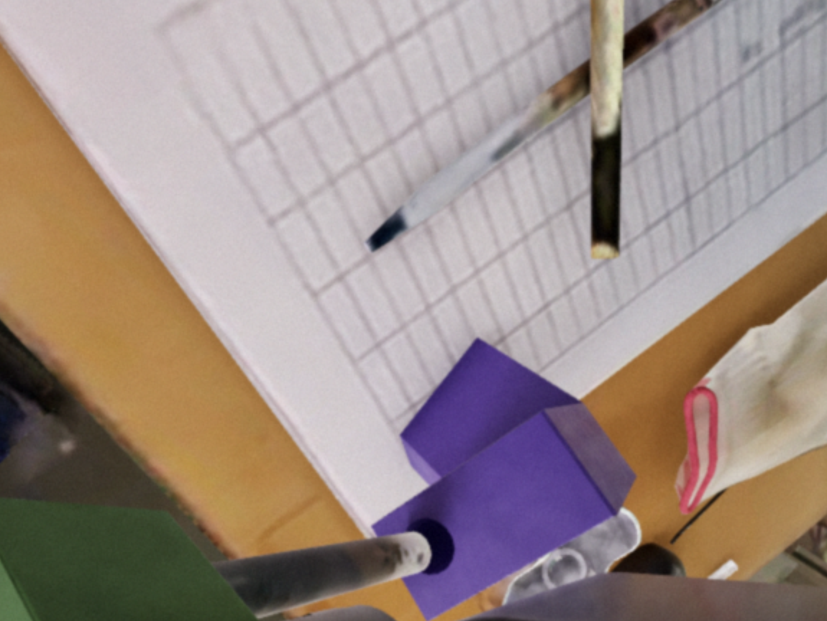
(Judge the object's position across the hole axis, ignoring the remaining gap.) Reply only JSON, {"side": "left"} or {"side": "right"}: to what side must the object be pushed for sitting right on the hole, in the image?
{"side": "right"}
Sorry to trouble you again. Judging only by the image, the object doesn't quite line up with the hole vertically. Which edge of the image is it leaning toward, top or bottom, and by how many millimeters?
Bottom, 1 mm
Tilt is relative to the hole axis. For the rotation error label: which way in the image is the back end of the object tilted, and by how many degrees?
Left, 4°
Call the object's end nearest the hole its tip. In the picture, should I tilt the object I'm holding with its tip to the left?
Yes
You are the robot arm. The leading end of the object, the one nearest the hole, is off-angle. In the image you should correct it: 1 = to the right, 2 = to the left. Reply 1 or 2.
2
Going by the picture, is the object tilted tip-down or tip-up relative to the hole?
tip-down
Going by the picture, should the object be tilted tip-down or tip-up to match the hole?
tip-up
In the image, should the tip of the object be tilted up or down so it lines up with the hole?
up
